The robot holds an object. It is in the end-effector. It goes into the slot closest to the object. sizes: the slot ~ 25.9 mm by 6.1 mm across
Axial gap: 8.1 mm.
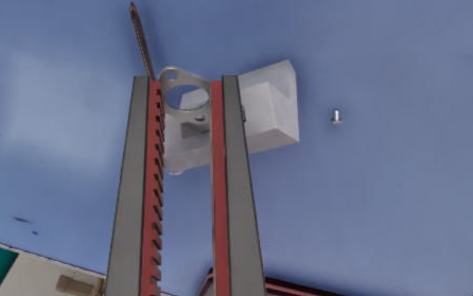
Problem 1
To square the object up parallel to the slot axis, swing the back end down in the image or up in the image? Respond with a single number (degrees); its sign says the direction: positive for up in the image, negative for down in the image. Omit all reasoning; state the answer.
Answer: -19

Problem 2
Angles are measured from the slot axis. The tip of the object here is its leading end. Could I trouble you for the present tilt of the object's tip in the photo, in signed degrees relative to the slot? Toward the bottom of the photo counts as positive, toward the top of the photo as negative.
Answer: +19°

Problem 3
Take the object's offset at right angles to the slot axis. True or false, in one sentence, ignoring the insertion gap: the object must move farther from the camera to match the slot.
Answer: True, it must move farther from the camera.

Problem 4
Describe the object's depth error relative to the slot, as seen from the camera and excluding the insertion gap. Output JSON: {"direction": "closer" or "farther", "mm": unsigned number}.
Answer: {"direction": "closer", "mm": 2}
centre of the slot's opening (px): [211, 122]
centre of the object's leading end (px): [204, 122]
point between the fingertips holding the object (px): [186, 102]
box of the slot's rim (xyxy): [180, 104, 246, 139]
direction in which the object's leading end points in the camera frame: [0.38, 0.57, 0.73]
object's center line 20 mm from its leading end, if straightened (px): [172, 108]
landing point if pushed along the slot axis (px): [214, 127]
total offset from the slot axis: 2 mm
